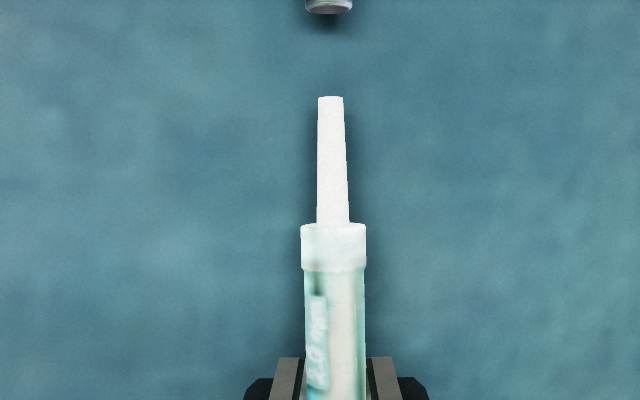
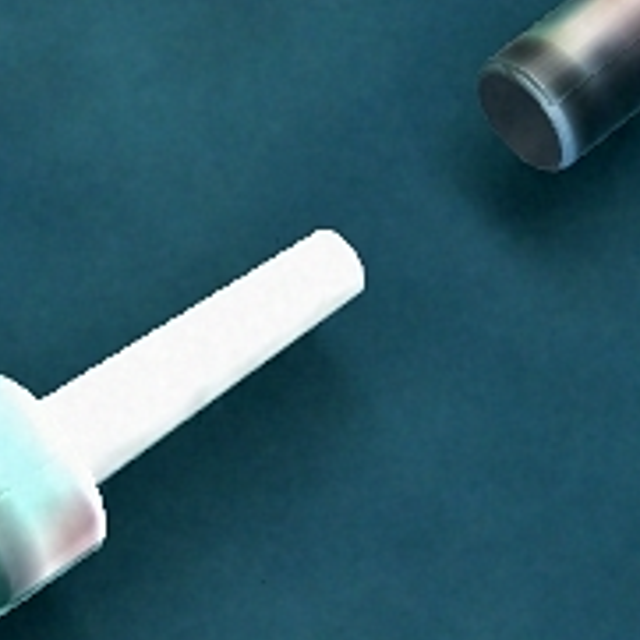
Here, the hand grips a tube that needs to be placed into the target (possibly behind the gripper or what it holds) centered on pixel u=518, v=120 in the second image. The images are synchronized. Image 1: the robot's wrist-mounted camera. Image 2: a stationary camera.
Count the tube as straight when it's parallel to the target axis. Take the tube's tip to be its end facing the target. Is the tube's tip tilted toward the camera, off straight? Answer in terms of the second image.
No.

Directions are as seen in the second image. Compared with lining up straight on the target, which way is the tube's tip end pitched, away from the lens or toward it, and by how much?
Away from the lens, 5.6°

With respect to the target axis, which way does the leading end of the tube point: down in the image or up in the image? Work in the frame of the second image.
Down

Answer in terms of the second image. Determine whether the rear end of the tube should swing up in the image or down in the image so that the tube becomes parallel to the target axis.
Down
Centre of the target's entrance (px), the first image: [328, 9]
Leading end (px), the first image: [330, 98]
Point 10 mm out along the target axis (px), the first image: [329, 53]
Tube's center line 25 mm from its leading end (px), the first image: [332, 201]
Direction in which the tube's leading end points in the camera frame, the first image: [-0.02, -1.00, -0.05]
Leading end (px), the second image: [340, 261]
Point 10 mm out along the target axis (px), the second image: [431, 188]
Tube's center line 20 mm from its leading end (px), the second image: [150, 388]
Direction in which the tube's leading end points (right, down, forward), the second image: [0.74, -0.51, 0.43]
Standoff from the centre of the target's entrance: 20.4 mm
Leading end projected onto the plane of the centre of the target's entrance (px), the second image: [520, 120]
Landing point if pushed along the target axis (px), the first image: [329, 9]
